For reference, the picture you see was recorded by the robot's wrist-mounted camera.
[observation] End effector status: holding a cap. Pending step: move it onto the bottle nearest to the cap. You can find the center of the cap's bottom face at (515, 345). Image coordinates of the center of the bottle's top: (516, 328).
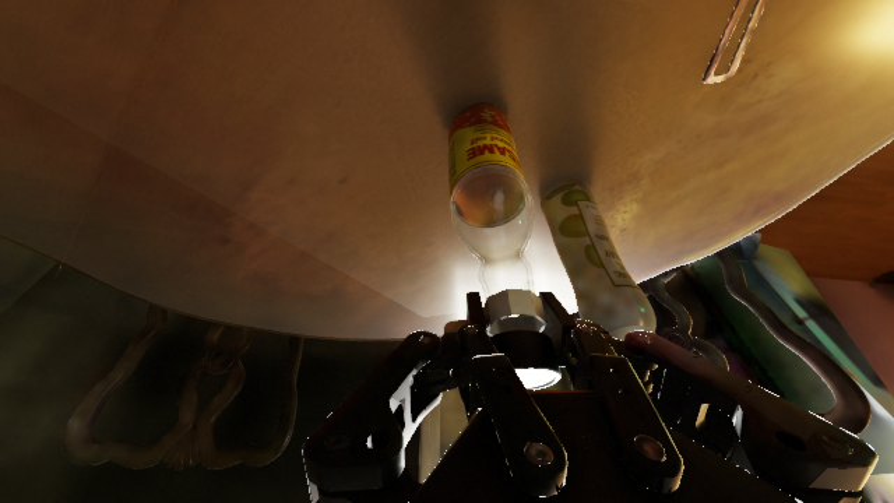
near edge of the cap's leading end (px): (511, 329)
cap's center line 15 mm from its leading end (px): (520, 376)
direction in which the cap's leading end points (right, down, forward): [-0.02, -0.76, 0.65]
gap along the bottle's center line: 6.7 mm
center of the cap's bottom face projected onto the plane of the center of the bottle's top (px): (512, 332)
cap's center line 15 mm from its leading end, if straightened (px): (520, 376)
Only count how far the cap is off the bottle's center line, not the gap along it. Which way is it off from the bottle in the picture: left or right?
Left
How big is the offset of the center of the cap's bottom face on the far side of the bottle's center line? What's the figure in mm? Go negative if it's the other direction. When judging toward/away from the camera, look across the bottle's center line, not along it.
+3.7
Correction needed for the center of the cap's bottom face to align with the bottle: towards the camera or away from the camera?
towards
